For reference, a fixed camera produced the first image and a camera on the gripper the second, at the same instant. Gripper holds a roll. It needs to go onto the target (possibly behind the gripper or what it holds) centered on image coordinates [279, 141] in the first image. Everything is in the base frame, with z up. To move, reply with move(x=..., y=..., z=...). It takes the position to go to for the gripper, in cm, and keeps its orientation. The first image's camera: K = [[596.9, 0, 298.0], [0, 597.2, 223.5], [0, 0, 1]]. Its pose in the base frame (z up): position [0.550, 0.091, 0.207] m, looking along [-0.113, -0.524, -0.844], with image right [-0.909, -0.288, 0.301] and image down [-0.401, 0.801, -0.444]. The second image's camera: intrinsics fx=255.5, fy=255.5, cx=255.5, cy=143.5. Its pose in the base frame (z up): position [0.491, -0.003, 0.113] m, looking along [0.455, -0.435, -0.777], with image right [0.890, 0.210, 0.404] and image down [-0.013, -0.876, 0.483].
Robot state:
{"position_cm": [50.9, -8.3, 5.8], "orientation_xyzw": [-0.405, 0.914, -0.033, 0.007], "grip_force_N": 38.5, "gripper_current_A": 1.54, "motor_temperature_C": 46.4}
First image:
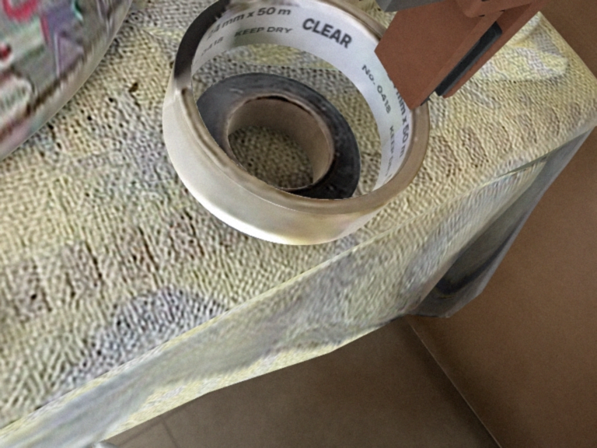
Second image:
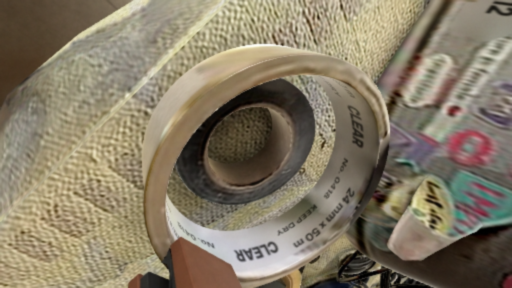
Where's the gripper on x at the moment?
50.9 cm
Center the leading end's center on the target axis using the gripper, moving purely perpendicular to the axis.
move(x=50.9, y=-8.2, z=5.8)
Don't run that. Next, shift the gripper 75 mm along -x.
move(x=43.4, y=-8.3, z=5.8)
